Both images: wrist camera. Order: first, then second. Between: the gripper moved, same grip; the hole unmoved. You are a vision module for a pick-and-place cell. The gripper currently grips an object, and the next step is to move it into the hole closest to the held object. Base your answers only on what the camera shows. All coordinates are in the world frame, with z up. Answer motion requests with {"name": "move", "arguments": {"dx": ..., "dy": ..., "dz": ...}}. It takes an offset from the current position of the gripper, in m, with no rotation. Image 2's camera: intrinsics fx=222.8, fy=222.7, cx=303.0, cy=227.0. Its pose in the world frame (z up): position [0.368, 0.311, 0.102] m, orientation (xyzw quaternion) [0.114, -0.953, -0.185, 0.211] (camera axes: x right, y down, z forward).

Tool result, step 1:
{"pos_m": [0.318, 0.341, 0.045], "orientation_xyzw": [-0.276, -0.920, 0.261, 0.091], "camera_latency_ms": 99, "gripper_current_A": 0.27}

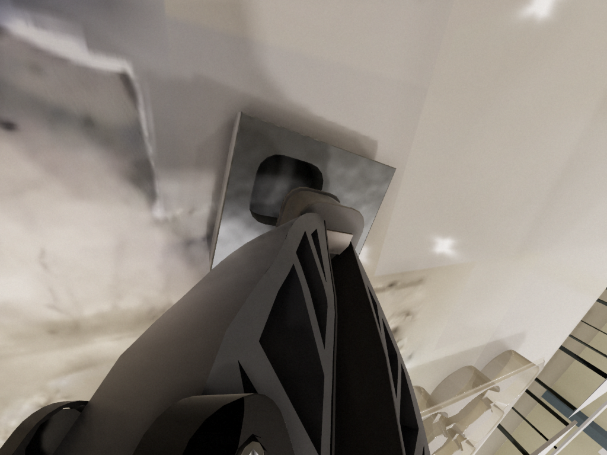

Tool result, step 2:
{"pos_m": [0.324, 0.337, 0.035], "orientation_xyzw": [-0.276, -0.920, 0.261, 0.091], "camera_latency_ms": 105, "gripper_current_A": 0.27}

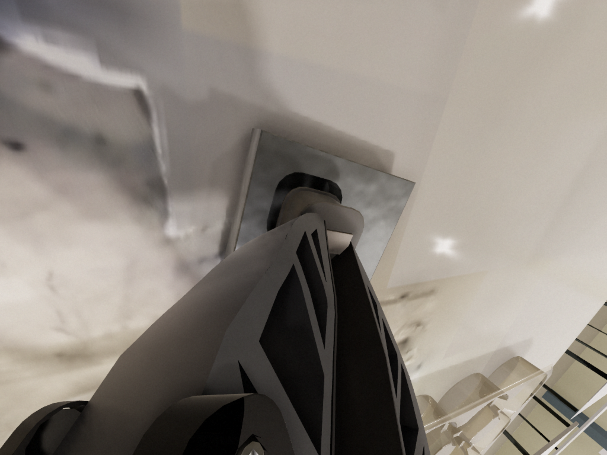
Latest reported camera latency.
105 ms
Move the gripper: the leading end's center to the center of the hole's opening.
{"name": "move", "arguments": {"dx": 0.002, "dy": -0.003, "dz": -0.001}}
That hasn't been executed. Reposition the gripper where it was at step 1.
{"name": "move", "arguments": {"dx": -0.006, "dy": 0.004, "dz": 0.010}}
